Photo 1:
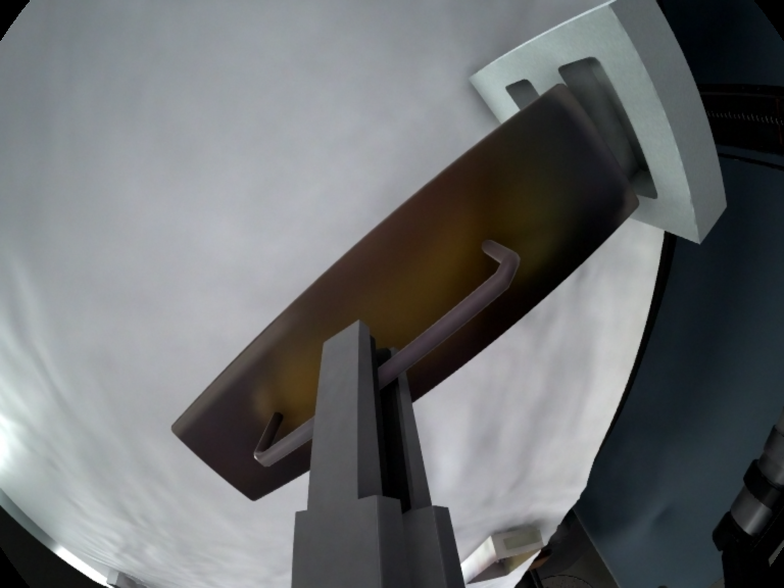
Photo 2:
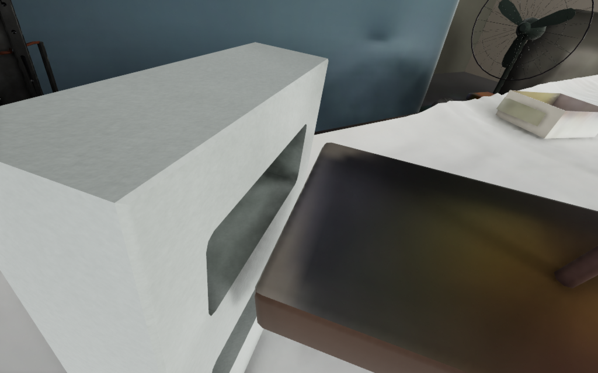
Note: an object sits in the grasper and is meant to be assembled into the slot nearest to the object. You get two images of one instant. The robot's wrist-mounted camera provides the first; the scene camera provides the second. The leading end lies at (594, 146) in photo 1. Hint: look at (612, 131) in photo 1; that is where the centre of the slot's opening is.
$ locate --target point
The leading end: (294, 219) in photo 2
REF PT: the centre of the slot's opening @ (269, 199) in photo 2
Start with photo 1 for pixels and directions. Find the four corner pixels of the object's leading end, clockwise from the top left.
(542, 95), (564, 80), (642, 203), (614, 203)

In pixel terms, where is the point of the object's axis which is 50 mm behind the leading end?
(511, 218)

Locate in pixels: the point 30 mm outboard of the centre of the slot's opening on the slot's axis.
(567, 171)

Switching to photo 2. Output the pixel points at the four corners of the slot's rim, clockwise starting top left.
(307, 121), (297, 181), (209, 321), (205, 240)

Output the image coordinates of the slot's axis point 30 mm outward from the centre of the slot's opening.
(374, 233)

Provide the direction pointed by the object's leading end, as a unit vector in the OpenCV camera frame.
[-0.94, -0.28, 0.19]

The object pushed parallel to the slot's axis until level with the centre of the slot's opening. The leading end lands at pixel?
(271, 211)

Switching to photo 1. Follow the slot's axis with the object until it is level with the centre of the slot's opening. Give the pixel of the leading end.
(604, 137)

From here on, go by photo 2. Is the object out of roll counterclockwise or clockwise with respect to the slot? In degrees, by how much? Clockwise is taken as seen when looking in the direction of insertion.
counterclockwise, 12°

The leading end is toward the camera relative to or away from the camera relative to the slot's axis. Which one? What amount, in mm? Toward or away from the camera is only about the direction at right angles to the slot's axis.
away, 6.6 mm

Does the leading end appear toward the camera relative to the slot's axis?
no

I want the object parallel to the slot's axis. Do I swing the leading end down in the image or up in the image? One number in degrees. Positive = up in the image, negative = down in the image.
1

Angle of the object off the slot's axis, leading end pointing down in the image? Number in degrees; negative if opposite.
1

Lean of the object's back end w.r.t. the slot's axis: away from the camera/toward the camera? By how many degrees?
toward, 1°

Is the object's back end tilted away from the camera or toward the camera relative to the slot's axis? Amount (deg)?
toward, 1°

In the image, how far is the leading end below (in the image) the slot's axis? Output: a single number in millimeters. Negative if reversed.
3.3

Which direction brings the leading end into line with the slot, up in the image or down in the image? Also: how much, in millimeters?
up, 3.3 mm

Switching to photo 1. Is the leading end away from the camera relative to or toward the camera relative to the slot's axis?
away
